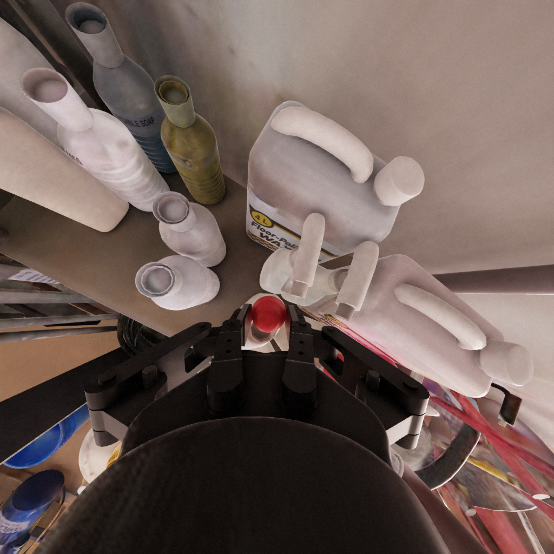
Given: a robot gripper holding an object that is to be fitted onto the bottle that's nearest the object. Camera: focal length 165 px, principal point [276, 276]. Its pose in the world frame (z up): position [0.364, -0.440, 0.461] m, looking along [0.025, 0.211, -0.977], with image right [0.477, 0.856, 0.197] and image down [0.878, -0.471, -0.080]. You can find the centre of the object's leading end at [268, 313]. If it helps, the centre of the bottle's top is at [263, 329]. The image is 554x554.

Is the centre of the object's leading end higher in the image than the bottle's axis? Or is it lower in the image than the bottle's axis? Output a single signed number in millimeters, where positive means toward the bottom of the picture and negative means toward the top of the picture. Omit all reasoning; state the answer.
-18
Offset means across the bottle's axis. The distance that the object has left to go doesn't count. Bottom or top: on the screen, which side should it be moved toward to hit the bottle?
bottom
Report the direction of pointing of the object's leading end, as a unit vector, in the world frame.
[0.03, 0.18, -0.98]
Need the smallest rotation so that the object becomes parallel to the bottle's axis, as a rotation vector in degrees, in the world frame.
[-11, 2, 0]
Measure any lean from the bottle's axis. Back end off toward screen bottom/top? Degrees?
Toward screen bottom, 3°
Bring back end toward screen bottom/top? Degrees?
Toward screen top, 3°
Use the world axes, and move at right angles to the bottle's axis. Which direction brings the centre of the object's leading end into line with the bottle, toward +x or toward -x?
+x
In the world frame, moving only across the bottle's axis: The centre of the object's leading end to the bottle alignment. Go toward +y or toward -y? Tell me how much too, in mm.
12 mm -y
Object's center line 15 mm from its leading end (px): [268, 316]
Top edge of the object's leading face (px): [268, 295]
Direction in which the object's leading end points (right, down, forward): [-0.02, 0.02, 1.00]
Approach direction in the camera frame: [-0.20, 0.08, 0.98]
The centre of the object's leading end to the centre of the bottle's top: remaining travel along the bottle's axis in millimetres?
Unclear when looking along the axis: roughly 5 to 24 mm. A side view would help.
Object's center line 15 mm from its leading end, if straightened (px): [271, 315]
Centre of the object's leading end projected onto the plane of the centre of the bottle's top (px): [267, 312]
